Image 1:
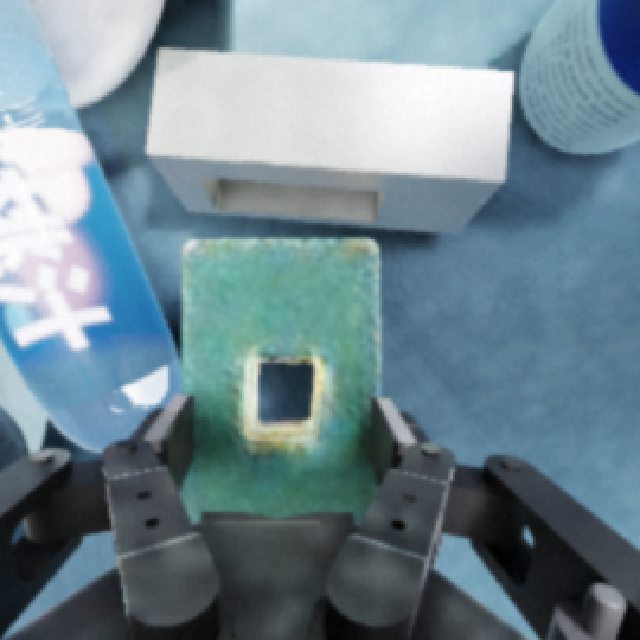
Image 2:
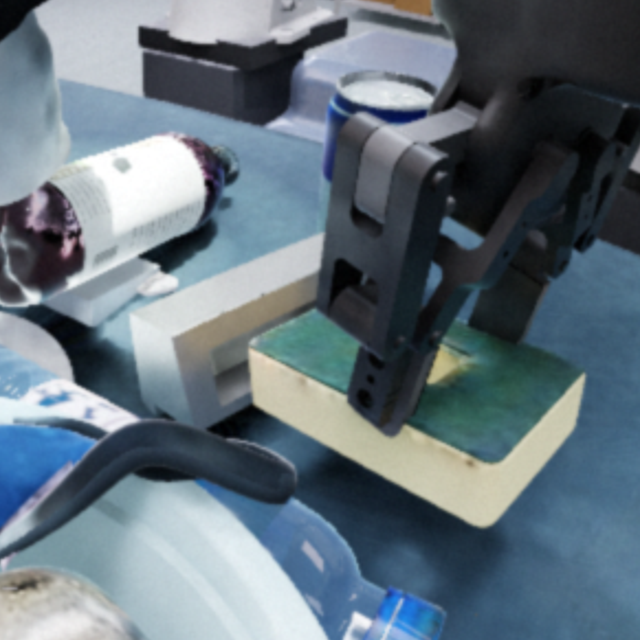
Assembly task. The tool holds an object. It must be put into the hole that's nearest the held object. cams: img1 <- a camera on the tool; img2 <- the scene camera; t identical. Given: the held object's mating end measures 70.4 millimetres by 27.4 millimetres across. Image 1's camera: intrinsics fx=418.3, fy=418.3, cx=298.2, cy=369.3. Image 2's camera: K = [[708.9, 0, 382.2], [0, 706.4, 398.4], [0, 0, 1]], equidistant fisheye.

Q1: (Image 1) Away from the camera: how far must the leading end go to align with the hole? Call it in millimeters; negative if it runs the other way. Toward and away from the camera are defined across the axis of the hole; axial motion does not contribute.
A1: 10.2
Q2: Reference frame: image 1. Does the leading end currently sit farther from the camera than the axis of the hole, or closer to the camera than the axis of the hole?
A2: closer
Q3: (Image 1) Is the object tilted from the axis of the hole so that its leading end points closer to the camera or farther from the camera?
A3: closer
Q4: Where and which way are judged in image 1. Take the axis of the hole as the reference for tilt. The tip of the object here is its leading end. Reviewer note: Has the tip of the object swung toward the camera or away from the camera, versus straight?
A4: The tip has swung 4° toward the camera.
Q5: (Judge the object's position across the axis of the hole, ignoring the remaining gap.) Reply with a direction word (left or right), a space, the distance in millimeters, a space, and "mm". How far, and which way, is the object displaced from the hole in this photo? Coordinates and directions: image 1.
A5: left 1.9 mm
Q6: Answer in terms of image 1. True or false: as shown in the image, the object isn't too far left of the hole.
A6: False
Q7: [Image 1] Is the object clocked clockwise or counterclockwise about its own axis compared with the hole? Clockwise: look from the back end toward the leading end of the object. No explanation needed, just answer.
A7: clockwise
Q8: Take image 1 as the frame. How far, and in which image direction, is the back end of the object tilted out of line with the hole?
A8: 6° to the right
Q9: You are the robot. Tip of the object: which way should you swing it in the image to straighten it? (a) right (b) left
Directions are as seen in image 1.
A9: a
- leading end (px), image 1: (282, 246)
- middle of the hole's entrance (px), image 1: (292, 201)
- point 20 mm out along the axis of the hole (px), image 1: (287, 249)
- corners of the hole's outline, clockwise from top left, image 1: (196, 176), (386, 191), (375, 222), (214, 208)
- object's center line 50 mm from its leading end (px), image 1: (283, 378)
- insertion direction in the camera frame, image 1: [0.10, -0.99, 0.04]
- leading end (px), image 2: (307, 340)
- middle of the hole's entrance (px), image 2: (279, 346)
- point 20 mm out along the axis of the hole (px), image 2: (308, 359)
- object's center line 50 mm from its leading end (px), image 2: (403, 381)
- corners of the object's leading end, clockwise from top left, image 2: (245, 340), (359, 285), (359, 340), (251, 401)
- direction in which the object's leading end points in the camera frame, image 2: [-0.78, -0.36, 0.52]
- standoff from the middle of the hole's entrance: 22.5 mm
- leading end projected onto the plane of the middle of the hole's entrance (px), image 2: (275, 326)
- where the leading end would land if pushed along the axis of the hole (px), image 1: (289, 188)
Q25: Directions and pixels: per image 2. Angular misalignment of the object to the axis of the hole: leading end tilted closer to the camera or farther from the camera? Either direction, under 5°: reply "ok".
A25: closer
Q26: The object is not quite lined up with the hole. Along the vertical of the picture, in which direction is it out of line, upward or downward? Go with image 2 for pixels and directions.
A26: Upward
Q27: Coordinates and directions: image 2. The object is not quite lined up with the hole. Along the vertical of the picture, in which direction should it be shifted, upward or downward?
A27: Downward
